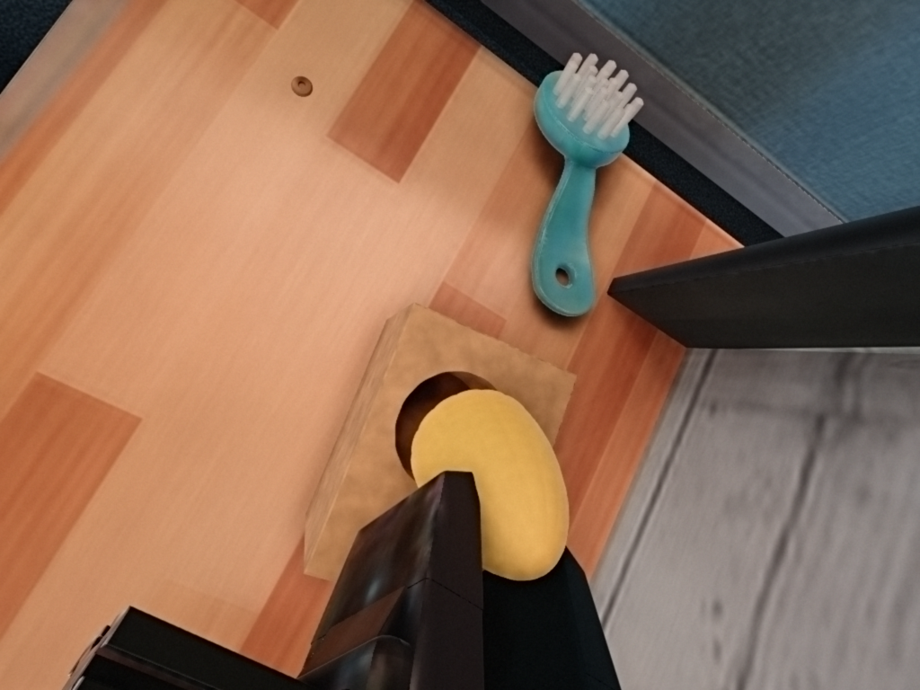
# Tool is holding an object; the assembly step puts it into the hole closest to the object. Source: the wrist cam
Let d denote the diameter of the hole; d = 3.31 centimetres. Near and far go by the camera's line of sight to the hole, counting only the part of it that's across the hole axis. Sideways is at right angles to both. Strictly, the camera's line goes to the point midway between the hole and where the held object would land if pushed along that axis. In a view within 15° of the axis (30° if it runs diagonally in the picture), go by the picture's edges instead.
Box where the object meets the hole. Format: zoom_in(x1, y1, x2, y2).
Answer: zoom_in(310, 280, 650, 620)
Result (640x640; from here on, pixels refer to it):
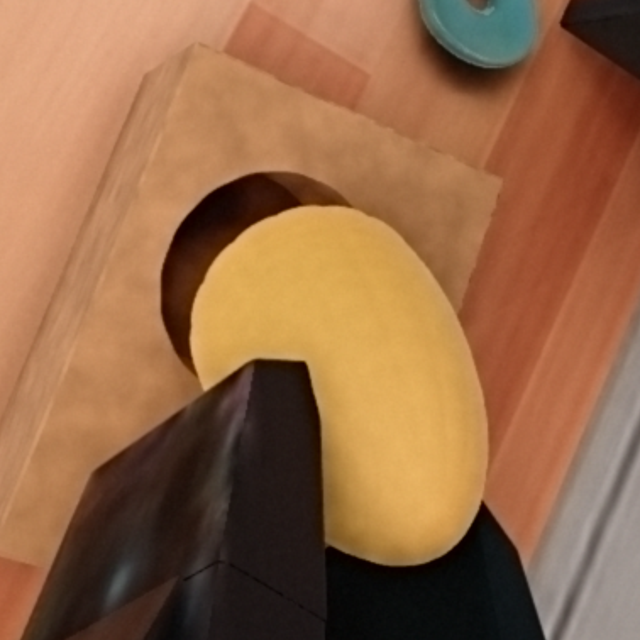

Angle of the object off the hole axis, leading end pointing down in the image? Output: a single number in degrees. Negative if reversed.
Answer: -15

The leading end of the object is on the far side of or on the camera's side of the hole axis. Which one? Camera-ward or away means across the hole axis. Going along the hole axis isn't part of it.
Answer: Far side

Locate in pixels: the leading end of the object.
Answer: (312, 321)

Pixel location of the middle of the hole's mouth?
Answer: (275, 287)

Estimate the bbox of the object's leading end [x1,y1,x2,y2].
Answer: [190, 204, 428, 433]

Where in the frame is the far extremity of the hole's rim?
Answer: (371, 333)

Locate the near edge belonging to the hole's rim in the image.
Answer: (172, 237)

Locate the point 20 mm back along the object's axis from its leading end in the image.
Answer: (357, 398)

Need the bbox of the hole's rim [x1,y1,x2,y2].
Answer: [160, 171, 380, 404]

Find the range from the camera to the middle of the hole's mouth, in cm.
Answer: 12.9 cm

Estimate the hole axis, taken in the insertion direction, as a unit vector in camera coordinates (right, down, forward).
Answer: [-0.30, 0.05, 0.95]

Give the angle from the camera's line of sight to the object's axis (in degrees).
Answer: 29

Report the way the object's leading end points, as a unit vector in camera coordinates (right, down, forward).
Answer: [-0.22, -0.21, 0.95]

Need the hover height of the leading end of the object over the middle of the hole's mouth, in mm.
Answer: 10.9

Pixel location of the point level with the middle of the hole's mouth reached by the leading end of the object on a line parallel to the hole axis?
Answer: (286, 309)
